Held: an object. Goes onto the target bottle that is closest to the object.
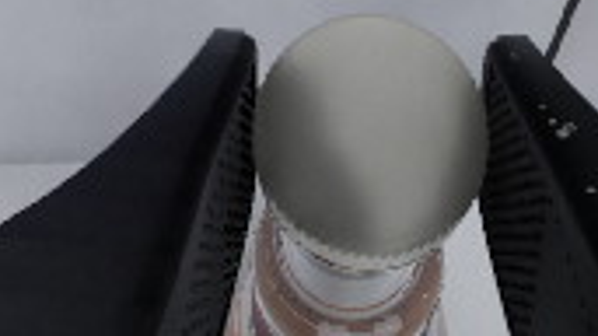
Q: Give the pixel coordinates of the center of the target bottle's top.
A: [355, 200]
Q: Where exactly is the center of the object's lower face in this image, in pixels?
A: [366, 151]
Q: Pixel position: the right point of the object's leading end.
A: [475, 172]
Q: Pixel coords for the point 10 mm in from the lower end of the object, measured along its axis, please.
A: [369, 134]
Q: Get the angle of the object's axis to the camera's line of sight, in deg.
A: 13
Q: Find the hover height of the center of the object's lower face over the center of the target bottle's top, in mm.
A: 27.6
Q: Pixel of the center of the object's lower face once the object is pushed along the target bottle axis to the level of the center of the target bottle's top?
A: [354, 224]
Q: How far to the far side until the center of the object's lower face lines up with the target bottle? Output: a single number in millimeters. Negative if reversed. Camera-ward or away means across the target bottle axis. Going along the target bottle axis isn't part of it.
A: 3.8
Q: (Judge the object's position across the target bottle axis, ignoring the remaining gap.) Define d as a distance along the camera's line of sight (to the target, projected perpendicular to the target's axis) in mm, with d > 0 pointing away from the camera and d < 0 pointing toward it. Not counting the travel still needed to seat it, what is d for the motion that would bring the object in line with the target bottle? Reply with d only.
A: 3.8
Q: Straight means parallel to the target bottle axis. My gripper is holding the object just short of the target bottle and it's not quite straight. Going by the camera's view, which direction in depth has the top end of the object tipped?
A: Toward the camera
